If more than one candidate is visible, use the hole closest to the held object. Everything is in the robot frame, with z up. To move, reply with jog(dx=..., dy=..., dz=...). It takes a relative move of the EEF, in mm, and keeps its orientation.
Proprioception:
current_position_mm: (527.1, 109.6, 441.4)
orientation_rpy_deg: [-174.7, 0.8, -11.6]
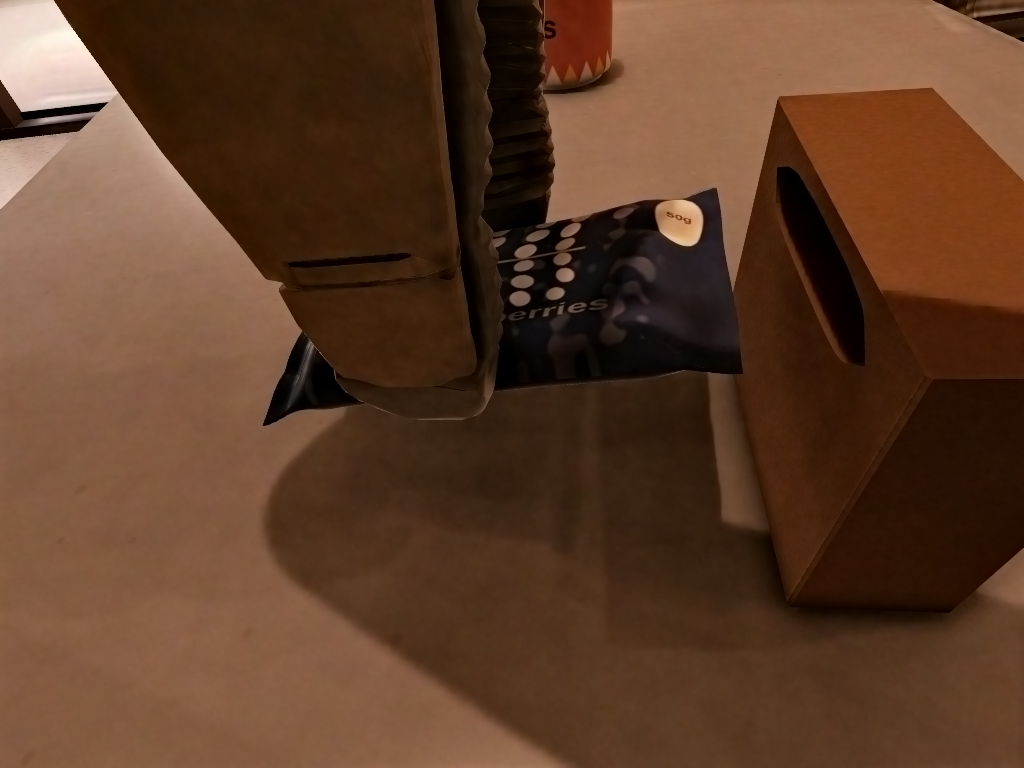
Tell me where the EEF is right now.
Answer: (527.1, 109.6, 441.4)
